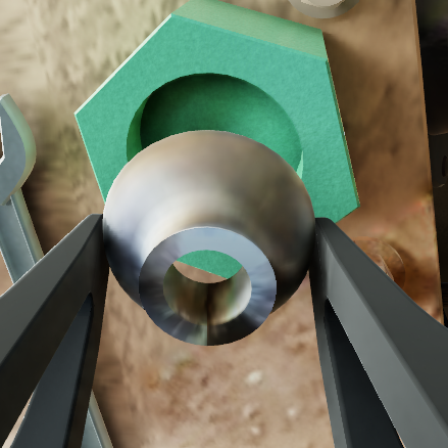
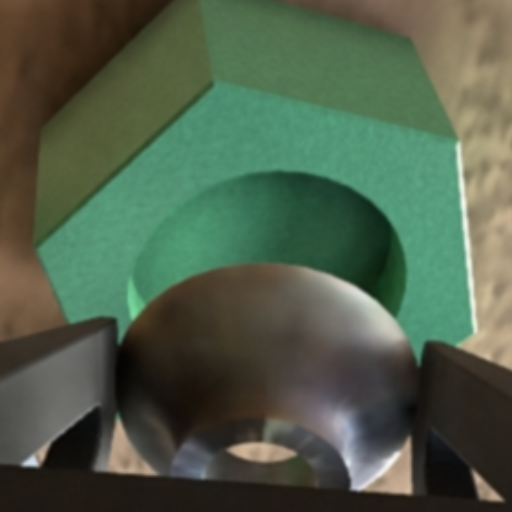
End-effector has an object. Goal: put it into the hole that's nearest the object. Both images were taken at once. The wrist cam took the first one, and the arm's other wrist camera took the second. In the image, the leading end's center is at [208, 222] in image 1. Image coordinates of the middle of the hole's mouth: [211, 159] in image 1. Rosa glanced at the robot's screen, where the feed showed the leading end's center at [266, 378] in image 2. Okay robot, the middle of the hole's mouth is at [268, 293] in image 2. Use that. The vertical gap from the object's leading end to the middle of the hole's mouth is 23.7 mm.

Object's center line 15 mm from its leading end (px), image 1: [207, 268]
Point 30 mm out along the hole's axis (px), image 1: [186, 224]
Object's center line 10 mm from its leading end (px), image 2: [263, 427]
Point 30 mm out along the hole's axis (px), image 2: [292, 423]
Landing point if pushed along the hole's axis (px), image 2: [249, 278]
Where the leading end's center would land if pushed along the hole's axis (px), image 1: [224, 171]
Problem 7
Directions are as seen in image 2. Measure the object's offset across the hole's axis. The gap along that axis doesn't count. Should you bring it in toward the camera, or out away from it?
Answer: Out away from it
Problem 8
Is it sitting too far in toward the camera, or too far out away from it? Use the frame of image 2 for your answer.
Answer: Too far in toward the camera
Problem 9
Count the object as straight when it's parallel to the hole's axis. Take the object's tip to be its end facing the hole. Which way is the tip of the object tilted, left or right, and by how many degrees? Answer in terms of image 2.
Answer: Right, 9 degrees
